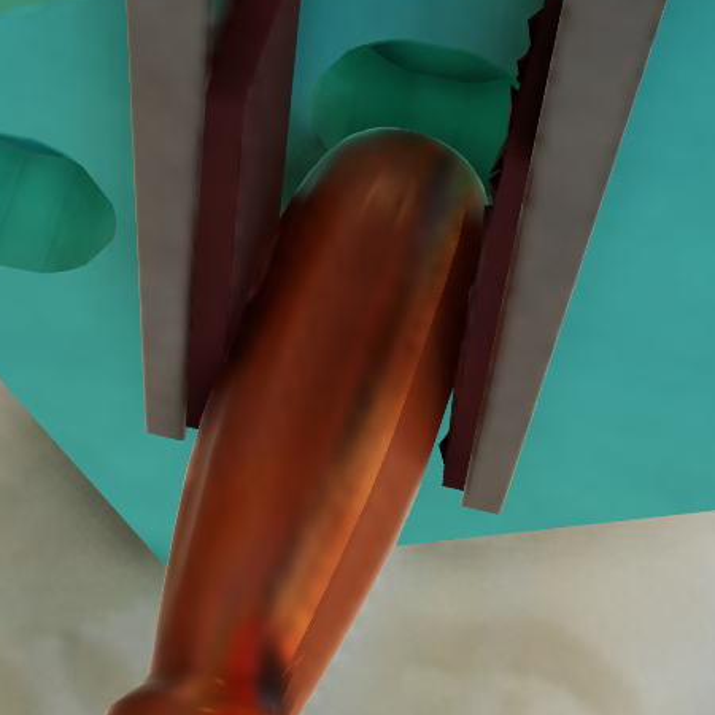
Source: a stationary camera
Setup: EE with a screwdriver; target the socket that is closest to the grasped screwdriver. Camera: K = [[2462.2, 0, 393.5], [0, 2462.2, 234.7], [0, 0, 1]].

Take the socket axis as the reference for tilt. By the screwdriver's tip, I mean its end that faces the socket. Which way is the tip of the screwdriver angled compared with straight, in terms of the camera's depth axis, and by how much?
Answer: Toward the camera, 7.7°
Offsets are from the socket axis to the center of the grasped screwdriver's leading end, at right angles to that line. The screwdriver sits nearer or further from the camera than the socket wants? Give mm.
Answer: Further, 3 mm.
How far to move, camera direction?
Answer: 3 mm toward the camera.
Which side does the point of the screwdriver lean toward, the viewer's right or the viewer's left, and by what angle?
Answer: The viewer's right, 6.1°
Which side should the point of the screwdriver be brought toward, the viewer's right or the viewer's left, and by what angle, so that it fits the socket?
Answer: The viewer's left, 6.1°
